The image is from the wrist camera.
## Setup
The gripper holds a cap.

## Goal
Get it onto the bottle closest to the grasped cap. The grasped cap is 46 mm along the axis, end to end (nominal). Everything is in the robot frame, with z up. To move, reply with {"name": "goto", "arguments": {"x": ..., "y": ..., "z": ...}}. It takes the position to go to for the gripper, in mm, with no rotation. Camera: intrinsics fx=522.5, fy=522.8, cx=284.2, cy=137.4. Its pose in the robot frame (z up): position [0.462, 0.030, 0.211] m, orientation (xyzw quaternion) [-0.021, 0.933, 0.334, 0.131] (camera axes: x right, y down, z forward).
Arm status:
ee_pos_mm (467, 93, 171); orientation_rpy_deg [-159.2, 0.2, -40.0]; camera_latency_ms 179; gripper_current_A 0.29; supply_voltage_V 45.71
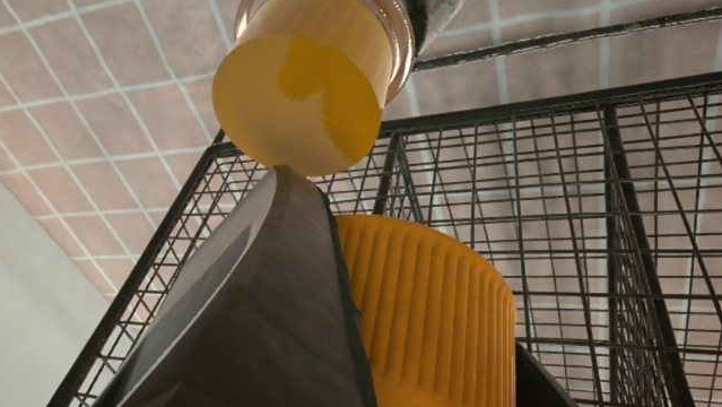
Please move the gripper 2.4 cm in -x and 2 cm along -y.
{"name": "goto", "arguments": {"x": 443, "y": 73, "z": 171}}
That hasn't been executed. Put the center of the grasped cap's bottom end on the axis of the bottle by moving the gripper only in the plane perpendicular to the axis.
{"name": "goto", "arguments": {"x": 483, "y": 80, "z": 171}}
